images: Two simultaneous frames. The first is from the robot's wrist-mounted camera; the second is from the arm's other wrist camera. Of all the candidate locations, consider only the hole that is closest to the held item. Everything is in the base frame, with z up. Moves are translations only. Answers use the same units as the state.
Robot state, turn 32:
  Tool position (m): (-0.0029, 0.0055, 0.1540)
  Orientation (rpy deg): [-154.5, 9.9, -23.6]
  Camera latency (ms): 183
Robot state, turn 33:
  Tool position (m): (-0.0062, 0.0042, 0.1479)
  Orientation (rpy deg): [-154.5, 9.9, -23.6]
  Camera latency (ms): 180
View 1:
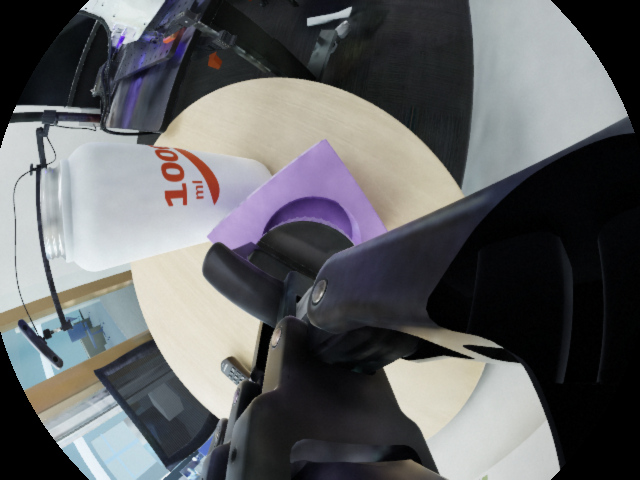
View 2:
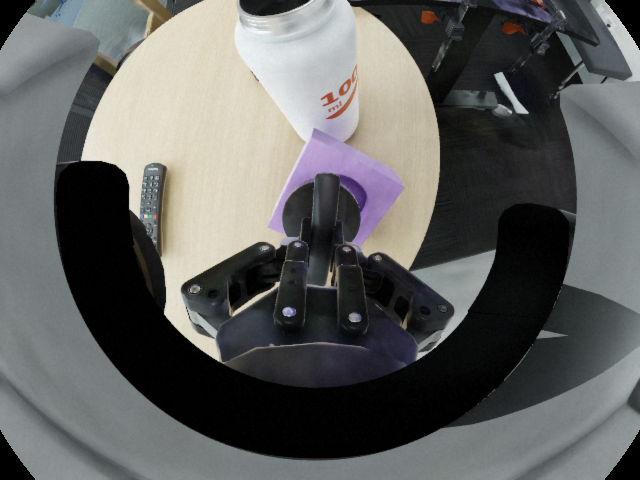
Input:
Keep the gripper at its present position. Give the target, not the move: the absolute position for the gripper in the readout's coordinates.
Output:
(-0.0062, 0.0042, 0.1479)
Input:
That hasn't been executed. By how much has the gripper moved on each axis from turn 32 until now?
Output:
(-0.0033, -0.0013, -0.0061)
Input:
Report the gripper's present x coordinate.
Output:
-0.0062
